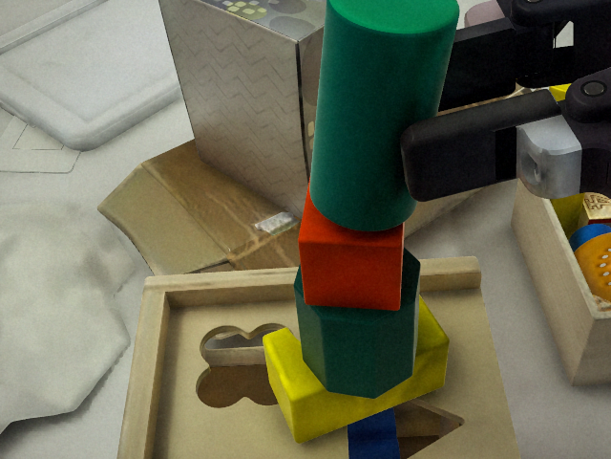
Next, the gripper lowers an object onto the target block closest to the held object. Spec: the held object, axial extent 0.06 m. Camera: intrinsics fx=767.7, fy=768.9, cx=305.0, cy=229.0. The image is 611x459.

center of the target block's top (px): [353, 204]
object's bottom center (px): [363, 195]
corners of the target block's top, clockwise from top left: [310, 168], [406, 171], [402, 245], [297, 240]
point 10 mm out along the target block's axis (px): [353, 178]
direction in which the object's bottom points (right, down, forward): [-0.06, 0.72, 0.70]
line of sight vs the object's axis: 49°
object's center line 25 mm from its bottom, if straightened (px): [362, 124]
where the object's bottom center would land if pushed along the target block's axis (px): [363, 202]
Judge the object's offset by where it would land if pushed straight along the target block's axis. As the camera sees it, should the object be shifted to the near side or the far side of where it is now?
the near side
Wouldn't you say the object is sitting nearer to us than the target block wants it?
No
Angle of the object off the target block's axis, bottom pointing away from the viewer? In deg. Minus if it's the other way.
-1
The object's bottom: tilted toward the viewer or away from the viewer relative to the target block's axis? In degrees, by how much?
toward, 1°
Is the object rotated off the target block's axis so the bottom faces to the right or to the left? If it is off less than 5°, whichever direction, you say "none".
left
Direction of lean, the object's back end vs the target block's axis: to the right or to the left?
right
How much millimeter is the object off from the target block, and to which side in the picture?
2.7 mm to the right
